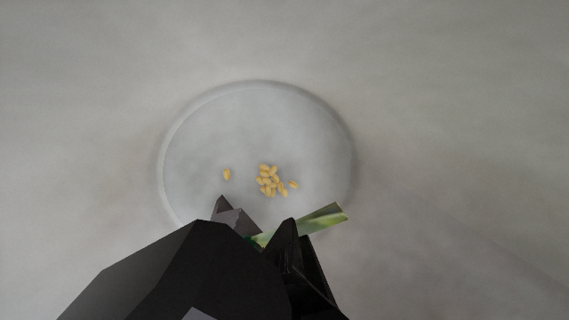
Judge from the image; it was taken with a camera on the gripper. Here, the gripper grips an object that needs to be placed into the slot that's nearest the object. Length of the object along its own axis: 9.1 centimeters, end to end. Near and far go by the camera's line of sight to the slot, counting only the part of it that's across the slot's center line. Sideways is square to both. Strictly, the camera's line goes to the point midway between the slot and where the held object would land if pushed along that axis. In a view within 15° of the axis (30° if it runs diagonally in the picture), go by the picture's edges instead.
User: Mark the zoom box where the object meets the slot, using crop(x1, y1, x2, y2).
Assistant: crop(220, 190, 330, 300)
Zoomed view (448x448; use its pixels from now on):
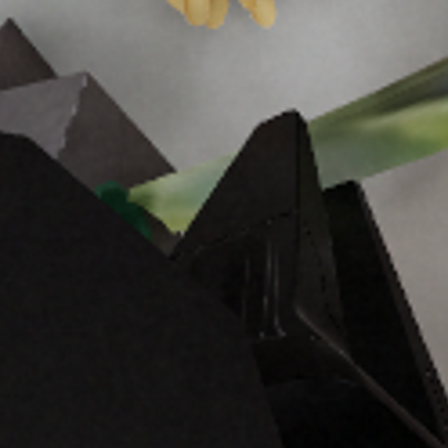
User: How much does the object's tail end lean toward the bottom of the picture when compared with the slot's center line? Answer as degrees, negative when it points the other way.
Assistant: -9
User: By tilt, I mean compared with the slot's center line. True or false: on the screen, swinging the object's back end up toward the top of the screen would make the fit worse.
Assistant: True
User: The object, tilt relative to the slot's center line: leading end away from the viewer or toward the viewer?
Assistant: away
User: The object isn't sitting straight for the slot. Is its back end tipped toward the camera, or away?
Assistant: Toward
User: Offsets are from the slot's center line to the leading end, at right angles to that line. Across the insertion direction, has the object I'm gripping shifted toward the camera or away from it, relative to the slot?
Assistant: It has shifted away from the camera.
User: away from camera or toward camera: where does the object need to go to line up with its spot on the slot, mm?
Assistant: toward camera, 9 mm
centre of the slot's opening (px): (124, 216)
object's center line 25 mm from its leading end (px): (233, 176)
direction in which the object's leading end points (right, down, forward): [-0.83, 0.45, 0.32]
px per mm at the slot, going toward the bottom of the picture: 4.7
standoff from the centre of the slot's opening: 1 mm
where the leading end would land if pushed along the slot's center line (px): (146, 208)
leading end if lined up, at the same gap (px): (129, 215)
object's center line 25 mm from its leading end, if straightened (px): (241, 192)
